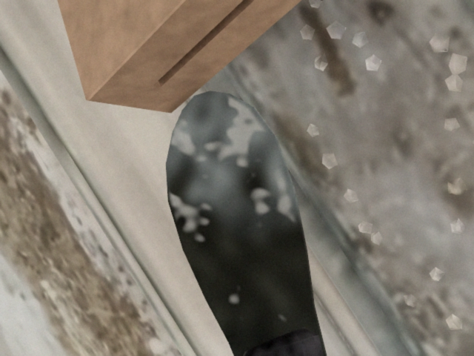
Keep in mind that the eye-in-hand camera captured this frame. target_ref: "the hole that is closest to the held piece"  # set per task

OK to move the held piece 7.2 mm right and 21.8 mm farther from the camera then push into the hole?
No. That move goes the wrong way. Swing the held piece's tail end 5° farther from the camera, pivoting on its leading end. Roll it 11° counterclockwise, as seen from its tail end. Move the held piece 7.2 mm right and 21.8 mm closer to the camera. Then push it straight in.
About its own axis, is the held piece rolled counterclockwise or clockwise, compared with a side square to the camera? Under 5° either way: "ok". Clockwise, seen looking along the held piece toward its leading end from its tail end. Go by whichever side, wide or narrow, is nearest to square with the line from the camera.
counterclockwise
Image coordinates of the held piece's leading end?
(195, 95)
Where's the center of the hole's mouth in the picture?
(201, 44)
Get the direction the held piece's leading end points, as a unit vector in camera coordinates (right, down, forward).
[-0.29, -0.87, 0.40]
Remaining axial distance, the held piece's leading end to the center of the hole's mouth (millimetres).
3.2 mm
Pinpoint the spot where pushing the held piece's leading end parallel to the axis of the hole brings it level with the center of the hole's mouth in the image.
(192, 87)
